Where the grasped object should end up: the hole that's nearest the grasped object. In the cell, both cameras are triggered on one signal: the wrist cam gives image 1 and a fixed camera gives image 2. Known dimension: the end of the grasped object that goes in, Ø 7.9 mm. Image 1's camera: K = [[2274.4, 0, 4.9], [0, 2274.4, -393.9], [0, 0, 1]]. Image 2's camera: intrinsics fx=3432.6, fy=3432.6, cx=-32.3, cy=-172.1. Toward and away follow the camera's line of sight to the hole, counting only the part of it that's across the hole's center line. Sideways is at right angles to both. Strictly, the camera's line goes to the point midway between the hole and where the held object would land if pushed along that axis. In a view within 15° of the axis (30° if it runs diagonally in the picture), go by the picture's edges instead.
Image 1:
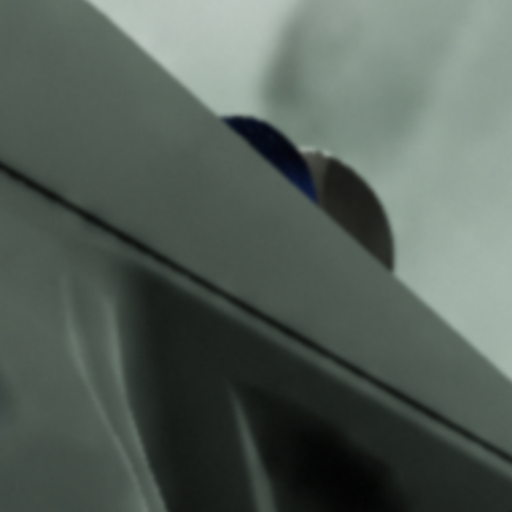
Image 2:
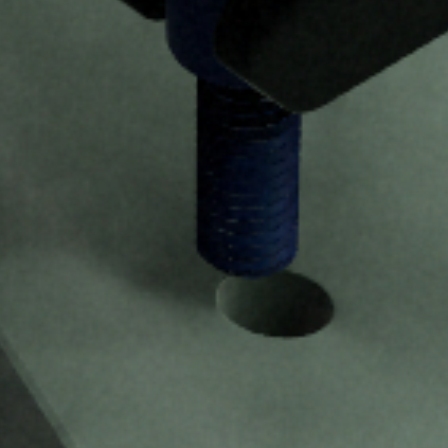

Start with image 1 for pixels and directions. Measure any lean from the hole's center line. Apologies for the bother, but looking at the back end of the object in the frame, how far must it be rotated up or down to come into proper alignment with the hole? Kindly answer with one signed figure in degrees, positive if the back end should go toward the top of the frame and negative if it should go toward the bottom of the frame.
-8°

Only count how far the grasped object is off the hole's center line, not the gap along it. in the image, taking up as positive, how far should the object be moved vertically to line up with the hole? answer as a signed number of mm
-3 mm
